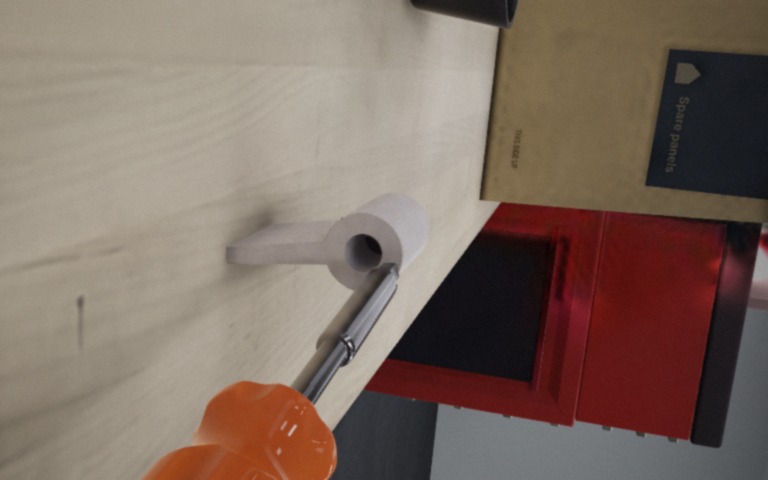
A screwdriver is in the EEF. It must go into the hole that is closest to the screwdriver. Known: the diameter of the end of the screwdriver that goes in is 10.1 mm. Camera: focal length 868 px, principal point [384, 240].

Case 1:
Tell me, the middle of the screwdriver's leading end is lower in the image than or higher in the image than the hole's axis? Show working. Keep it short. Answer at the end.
Leading end at [393, 266], hole at [363, 253]
Gap along the axis ≈ 4.0 mm
Pushed straight in, it lands at [396, 263]
Its miss has a component of 8.6 px toward the bottom of the picture
Scale that way ≈ 3.07 px/mm
Offset = 8.6 / 3.07 = 2.8 mm
Answer: lower
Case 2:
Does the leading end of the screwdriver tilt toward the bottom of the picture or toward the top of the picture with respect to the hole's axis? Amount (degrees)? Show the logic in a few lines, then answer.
Leading end at [393, 266]
50 mm back along its center line: [347, 331]
If it were straight, that would be at [350, 308]
The difference has a component of 23.9 px toward the bottom of the picture
At about 3.72 px/mm, that's 23.9 / 3.72 = 6.4 mm
Its back end leans asin(6.4 / 50) = 7° that way, so its leading end points toward the top of the picture
Answer: up, 7°
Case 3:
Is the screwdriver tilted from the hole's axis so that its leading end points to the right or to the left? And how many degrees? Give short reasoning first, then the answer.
Leading end at [393, 266]
50 mm back along its center line: [347, 331]
If it were straight, that would be at [350, 308]
The difference has a component of 4.6 px to the left
At about 3.73 px/mm, that's 4.6 / 3.73 = 1.2 mm
Its back end leans asin(1.2 / 50) = 1° that way, so its leading end points to the right
Answer: right, 1°
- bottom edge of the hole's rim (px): [363, 272]
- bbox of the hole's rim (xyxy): [344, 234, 381, 272]
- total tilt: 8°
